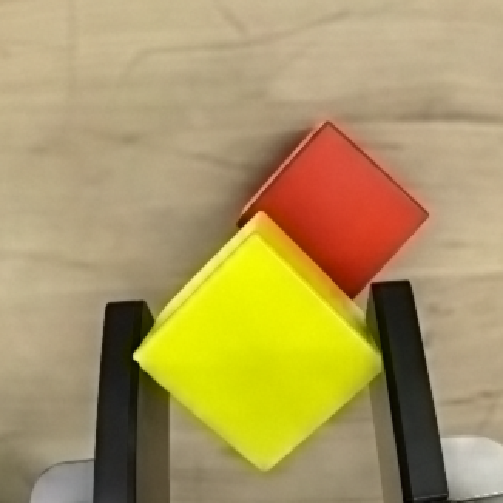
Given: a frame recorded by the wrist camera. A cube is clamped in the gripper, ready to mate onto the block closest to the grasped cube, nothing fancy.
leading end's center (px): (263,310)
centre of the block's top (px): (334,219)
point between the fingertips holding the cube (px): (260,313)
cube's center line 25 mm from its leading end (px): (260,353)
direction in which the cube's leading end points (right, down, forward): [-0.05, -0.26, 0.96]
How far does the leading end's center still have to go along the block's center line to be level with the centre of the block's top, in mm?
Can't tell exactly from nearly end-on: probably 0 to 9 mm. A side view would settle it.
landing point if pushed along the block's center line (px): (264,303)
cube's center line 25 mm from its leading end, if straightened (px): (261,353)
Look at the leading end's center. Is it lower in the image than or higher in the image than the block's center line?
lower
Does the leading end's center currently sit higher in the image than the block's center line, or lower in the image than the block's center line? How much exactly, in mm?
lower, 17.9 mm
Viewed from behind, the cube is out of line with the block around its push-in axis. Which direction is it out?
Clockwise
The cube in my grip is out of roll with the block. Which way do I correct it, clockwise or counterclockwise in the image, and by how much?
Counterclockwise, by 4°.
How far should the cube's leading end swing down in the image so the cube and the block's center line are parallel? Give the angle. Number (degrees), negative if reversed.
0
